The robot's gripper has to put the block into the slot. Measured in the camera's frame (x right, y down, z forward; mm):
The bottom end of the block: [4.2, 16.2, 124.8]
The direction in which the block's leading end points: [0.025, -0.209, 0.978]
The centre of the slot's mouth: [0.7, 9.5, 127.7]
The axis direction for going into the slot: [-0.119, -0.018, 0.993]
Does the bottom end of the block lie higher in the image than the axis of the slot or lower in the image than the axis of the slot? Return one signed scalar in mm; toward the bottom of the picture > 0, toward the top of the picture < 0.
+7
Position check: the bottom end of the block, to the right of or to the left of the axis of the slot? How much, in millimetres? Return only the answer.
3 mm right
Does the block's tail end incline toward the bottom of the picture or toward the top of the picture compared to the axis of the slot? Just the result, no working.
down
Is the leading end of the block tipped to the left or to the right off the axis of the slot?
right
